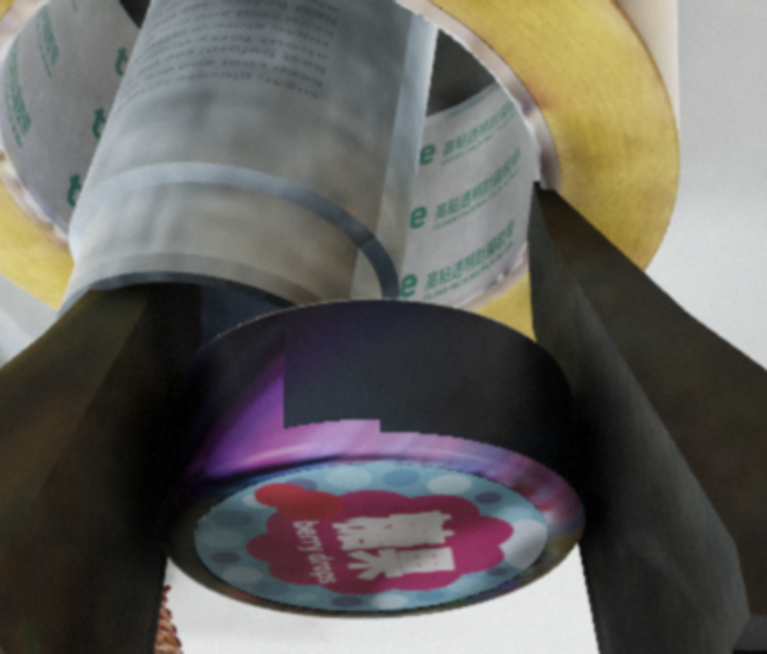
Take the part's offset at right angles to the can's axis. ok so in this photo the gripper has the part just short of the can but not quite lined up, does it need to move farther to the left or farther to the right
farther to the left

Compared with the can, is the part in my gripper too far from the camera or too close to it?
It's too close to the camera.

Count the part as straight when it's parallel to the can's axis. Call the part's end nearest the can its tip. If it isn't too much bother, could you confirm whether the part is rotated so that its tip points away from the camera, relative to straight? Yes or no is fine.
Yes

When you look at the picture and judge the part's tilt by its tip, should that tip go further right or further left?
The tip should go further right.

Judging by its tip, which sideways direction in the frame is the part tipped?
Left
